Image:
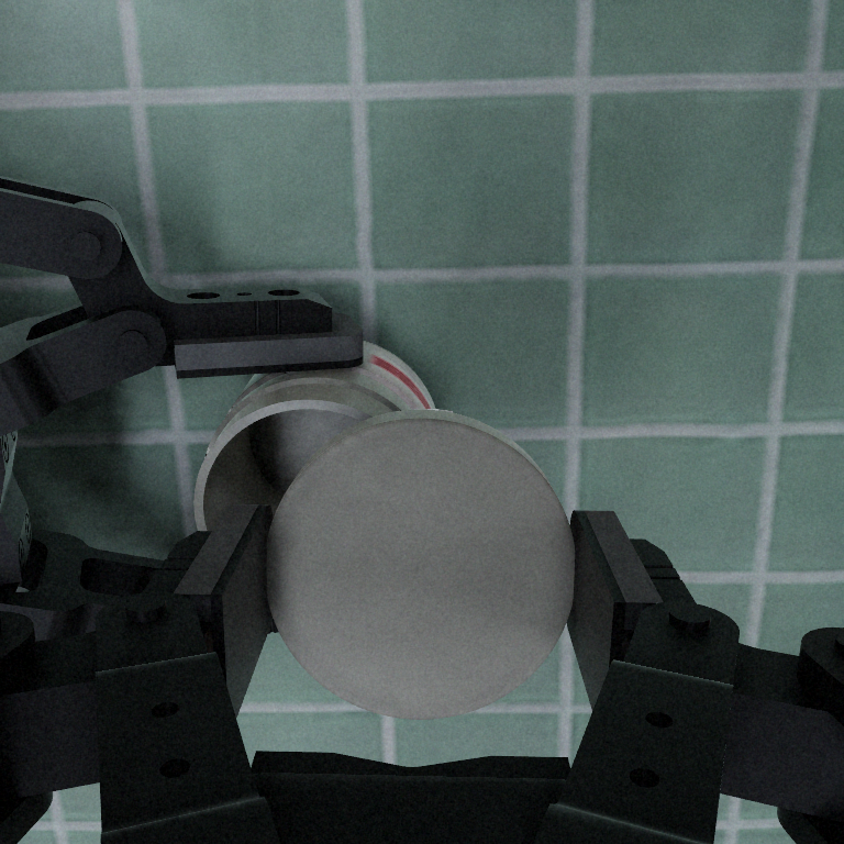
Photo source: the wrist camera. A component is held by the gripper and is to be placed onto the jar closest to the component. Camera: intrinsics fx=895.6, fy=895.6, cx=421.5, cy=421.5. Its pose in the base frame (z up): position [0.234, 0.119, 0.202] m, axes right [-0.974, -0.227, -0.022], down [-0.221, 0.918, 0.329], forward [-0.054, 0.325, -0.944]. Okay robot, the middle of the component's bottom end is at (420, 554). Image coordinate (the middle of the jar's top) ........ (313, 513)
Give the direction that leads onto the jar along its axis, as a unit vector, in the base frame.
[0.00, 0.00, -1.00]
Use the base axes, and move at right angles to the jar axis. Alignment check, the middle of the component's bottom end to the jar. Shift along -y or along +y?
+y
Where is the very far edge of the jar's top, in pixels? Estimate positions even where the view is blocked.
(296, 617)
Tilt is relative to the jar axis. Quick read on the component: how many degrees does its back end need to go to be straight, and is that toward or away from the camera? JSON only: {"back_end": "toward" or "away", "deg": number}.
{"back_end": "away", "deg": 11}
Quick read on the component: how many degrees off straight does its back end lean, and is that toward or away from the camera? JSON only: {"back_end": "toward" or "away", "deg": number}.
{"back_end": "toward", "deg": 11}
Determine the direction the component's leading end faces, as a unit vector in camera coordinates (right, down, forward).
[0.01, -0.15, 0.99]
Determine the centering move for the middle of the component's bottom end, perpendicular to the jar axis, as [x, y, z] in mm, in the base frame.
[21.0, 1.7, 0.0]
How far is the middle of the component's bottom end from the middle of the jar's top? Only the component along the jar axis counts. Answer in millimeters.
10.1 mm
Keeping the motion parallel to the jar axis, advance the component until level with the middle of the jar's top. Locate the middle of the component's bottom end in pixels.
(422, 529)
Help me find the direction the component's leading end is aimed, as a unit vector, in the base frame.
[-0.03, 0.18, -0.98]
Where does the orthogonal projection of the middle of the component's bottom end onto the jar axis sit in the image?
(305, 537)
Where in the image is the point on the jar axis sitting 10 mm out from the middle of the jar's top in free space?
(305, 537)
